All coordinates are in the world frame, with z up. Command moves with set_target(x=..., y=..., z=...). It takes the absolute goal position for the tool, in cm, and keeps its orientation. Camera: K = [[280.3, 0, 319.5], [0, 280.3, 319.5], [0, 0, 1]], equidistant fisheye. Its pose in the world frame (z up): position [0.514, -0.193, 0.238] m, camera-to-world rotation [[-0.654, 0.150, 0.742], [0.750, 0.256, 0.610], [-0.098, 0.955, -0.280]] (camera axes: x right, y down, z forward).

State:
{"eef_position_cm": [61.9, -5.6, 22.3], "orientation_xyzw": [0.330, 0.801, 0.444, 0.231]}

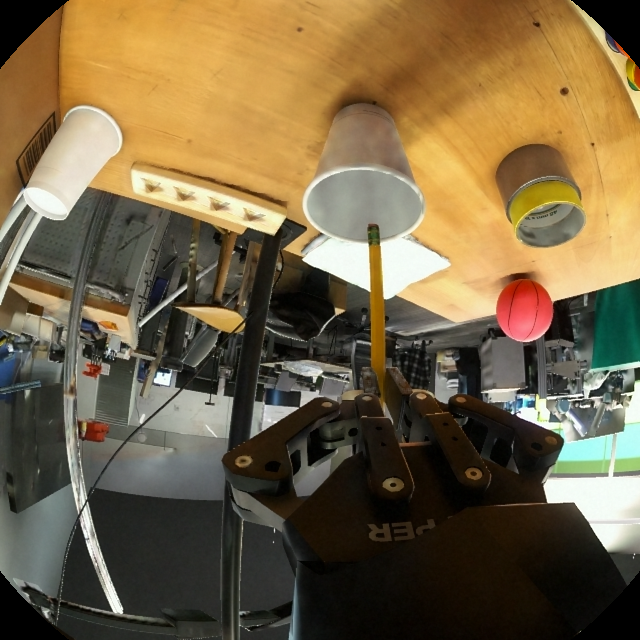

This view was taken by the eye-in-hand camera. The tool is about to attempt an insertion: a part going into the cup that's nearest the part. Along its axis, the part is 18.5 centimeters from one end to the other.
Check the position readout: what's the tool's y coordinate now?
-5.6
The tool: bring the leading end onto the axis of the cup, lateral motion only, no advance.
set_target(x=62.2, y=-6.3, z=22.3)
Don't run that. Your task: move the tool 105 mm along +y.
set_target(x=61.9, y=4.9, z=22.3)
